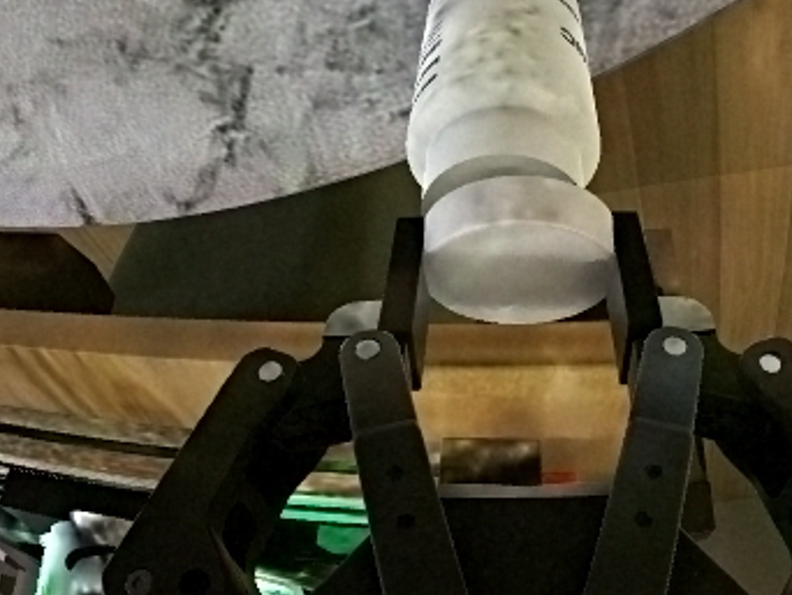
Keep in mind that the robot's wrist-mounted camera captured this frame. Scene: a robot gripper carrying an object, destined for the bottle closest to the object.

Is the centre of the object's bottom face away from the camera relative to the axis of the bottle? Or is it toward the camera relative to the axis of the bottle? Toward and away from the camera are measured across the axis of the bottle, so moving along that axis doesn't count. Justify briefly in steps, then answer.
Leading end at [518, 234], bottle at [503, 216]
Gap along the axis ≈ 4.0 mm
Pushed straight on, it lands at [518, 222]
Its miss has a component of 6.9 px away from the camera
Scale that way ≈ 2.77 px/mm
Offset = 6.9 / 2.77 = 2.5 mm
=> Away
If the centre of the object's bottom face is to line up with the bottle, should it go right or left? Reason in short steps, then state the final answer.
Leading end at [518, 234], bottle at [503, 216]
Gap along the axis ≈ 4.0 mm
Pushed straight on, it lands at [518, 222]
Its miss has a component of 14.8 px right
Scale that way ≈ 4.07 px/mm
Offset = 14.8 / 4.07 = 3.6 mm
=> Left
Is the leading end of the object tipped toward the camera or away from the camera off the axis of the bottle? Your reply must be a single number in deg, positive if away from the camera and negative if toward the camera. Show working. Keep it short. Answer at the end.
If it were straight, the object would be seen about 48° from end-on
It's seen about 56° from end-on
Its rear end leans 56 - 48 = 8° away from the camera, so its leading end points toward the camera
=> -8
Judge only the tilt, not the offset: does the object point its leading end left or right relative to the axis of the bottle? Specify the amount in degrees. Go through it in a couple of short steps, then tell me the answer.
Leading end at [518, 234]
10 mm back along its center line: [519, 270]
If it were straight, that would be at [519, 266]
The difference has a component of 0.3 px left
At about 4.27 px/mm, that's 0.3 / 4.27 = 0.1 mm
Its rear end leans asin(0.1 / 10) = 1° that way, so its leading end points right
=> 1 degree right
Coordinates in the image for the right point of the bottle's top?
[587, 215]
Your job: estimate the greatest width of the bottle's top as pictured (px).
166
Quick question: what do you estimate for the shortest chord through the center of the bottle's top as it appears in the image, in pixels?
113
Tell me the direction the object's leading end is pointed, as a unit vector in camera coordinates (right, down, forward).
[0.02, -0.81, 0.59]
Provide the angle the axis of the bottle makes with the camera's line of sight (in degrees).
47
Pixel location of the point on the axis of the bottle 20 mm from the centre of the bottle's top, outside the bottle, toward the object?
[503, 280]
